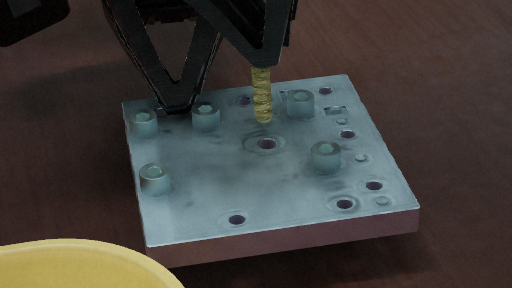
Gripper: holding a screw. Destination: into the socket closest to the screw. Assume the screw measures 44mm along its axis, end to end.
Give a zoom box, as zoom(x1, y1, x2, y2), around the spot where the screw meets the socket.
zoom(190, 40, 330, 180)
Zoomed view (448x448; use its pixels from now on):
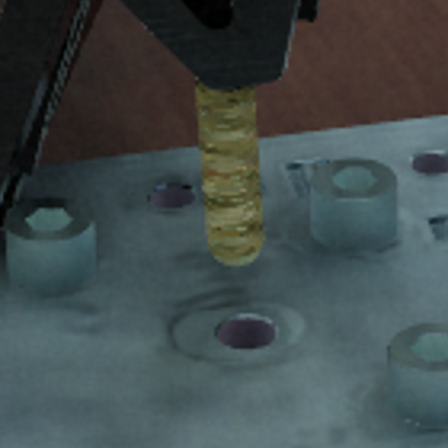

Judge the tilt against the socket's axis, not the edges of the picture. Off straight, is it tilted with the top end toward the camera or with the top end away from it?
Top toward

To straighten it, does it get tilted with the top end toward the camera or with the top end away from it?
Top away
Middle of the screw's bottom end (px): [235, 252]

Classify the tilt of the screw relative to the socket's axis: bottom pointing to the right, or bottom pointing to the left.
Right
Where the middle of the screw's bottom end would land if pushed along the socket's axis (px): [237, 299]
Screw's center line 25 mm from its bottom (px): [225, 104]

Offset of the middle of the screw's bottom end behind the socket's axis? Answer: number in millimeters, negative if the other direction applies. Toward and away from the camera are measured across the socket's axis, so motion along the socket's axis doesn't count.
8.4

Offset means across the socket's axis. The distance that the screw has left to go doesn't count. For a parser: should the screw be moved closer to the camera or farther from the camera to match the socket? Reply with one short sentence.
It should be moved closer to the camera.

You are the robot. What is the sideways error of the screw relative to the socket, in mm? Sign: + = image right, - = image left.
-1.2 mm

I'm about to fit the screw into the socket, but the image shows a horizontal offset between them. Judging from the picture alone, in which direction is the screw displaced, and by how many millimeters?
Left, 1.2 mm.
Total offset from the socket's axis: 8.5 mm
